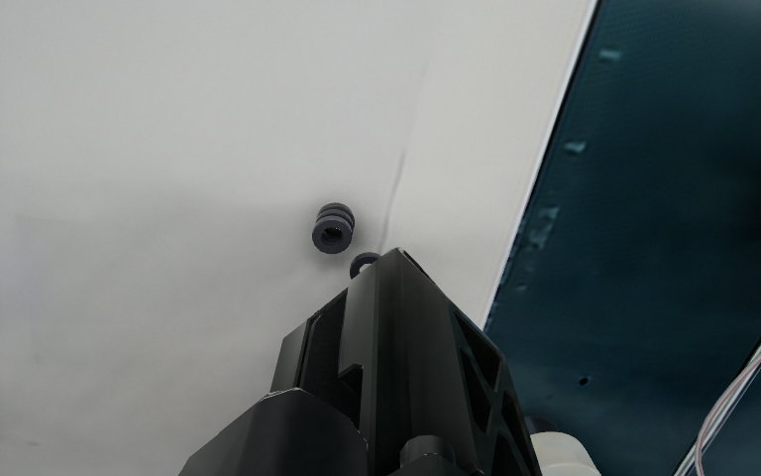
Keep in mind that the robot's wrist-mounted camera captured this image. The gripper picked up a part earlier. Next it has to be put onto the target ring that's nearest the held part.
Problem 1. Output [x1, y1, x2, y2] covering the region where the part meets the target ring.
[240, 190, 430, 380]
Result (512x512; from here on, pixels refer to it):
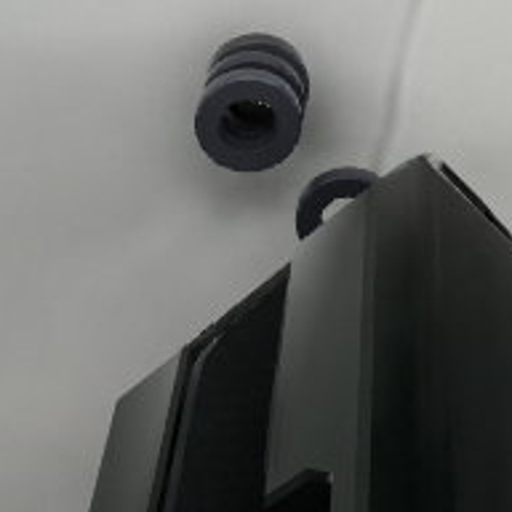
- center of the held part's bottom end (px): (349, 212)
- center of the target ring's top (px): (248, 126)
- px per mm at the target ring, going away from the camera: 10.2
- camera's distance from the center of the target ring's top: 12.1 cm
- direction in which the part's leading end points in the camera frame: [0.00, -0.43, 0.90]
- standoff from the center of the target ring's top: 2.1 mm
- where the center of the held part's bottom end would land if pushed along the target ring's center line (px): (347, 200)

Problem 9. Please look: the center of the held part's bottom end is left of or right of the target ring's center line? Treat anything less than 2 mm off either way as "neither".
right

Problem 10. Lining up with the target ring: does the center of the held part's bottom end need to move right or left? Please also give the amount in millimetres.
8.2 mm left

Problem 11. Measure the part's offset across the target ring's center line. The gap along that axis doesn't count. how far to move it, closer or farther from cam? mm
closer, 8.4 mm

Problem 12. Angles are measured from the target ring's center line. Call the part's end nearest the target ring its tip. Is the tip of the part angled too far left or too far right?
Too far right
